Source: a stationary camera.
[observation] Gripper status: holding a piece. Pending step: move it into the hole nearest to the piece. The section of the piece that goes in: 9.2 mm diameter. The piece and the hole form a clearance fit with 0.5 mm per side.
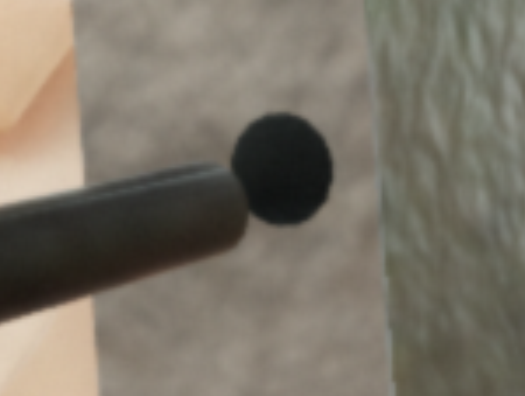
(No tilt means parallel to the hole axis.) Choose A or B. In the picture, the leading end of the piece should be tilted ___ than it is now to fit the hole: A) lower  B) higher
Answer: A

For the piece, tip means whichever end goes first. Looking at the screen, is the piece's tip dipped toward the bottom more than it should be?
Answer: No

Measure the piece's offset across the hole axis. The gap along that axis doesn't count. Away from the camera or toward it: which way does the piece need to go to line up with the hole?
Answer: away

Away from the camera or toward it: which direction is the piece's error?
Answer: Toward the camera.

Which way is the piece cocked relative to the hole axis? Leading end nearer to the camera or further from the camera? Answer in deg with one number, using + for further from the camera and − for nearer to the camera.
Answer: -9.8

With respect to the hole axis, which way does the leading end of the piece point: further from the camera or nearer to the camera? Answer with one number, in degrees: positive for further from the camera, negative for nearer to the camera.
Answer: -9.8
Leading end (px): (220, 205)
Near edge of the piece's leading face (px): (258, 199)
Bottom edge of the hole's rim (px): (291, 226)
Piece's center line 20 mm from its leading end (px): (78, 242)
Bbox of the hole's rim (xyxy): [230, 112, 333, 226]
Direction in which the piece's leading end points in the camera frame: [0.62, -0.17, 0.76]
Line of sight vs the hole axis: 27.0°
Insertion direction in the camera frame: [0.49, -0.10, 0.86]
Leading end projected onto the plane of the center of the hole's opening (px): (322, 186)
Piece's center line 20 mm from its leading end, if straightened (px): (109, 225)
